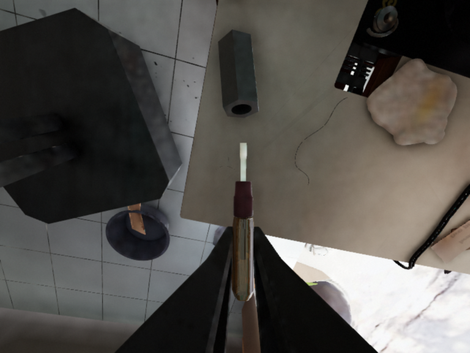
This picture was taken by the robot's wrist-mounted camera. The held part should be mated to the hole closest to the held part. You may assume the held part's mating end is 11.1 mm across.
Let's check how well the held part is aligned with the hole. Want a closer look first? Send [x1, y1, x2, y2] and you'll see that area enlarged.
[160, 70, 310, 220]
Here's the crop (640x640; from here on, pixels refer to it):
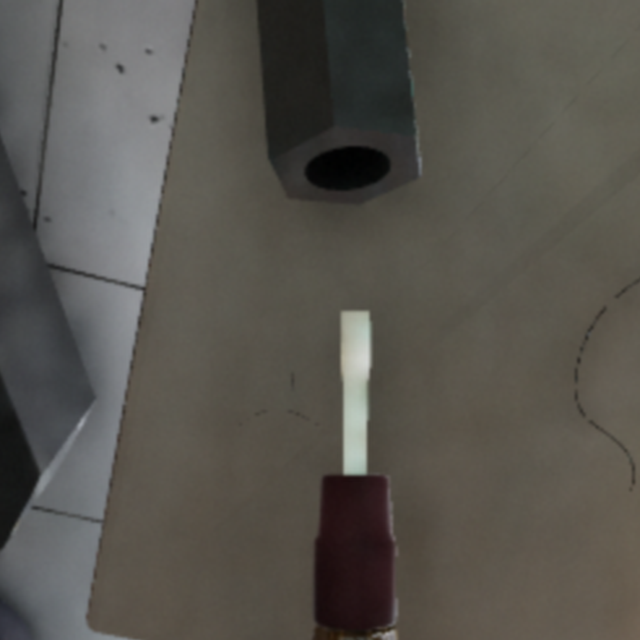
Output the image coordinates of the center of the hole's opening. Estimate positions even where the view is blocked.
(347, 169)
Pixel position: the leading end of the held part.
(355, 311)
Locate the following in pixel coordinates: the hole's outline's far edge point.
(349, 190)
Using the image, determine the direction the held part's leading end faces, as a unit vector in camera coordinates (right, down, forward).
[0.00, -1.00, 0.03]
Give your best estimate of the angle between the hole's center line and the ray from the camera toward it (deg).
61.9 degrees
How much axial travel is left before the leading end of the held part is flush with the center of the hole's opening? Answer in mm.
21.0 mm
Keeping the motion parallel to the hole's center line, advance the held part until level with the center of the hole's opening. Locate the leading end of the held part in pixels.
(343, 168)
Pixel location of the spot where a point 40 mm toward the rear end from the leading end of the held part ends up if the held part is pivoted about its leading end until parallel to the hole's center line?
(382, 611)
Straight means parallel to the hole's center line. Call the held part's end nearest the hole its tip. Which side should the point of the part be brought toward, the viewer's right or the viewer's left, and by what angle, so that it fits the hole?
The viewer's left, 5.2°
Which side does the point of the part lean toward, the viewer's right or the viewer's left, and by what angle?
The viewer's right, 5.2°
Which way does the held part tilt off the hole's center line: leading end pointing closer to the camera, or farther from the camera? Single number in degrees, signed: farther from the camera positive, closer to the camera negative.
-7.1
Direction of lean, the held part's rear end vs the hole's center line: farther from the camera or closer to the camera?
Farther
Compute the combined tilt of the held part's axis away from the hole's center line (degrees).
8.8 degrees
